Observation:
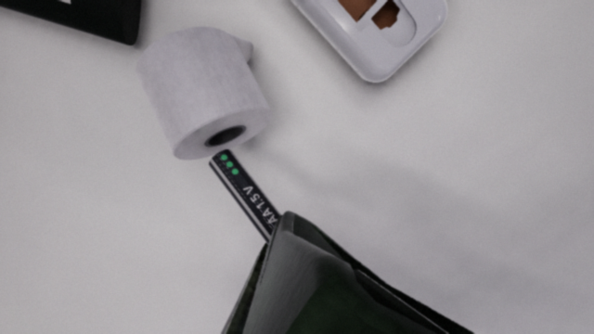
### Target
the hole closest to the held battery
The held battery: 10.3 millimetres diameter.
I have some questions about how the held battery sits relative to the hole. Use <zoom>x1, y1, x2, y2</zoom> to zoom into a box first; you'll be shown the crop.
<zoom>150, 70, 310, 230</zoom>
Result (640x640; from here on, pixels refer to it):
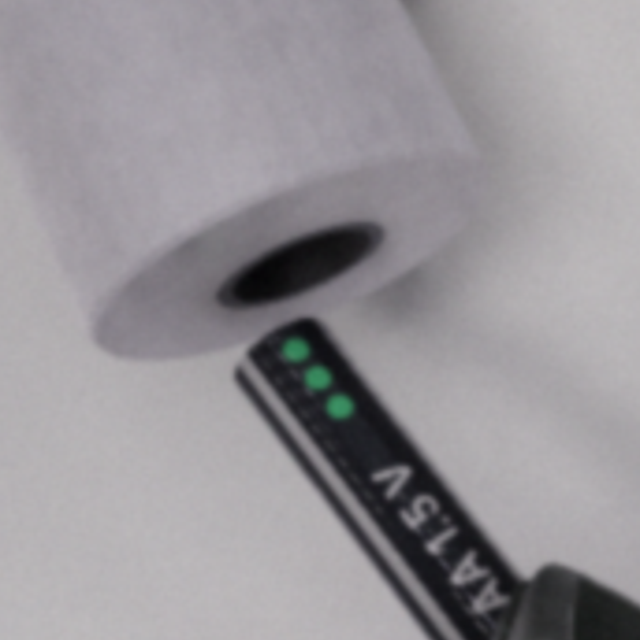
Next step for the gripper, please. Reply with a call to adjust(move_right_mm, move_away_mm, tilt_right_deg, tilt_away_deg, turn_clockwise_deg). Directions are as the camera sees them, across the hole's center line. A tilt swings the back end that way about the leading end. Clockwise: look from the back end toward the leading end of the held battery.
adjust(5.6, -2.4, -11, 9, 0)
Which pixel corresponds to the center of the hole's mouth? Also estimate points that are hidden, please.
[303, 266]
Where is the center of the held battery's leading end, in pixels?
[277, 349]
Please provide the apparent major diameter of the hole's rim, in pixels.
150 px
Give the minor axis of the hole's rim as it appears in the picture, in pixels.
45 px
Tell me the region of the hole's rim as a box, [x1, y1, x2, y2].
[232, 230, 371, 302]
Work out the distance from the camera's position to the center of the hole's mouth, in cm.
10.8 cm
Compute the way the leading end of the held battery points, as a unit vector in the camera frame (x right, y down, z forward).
[-0.63, -0.75, 0.21]
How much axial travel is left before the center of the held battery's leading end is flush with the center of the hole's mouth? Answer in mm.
5.8 mm
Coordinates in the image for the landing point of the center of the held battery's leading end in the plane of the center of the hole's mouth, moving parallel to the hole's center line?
[252, 296]
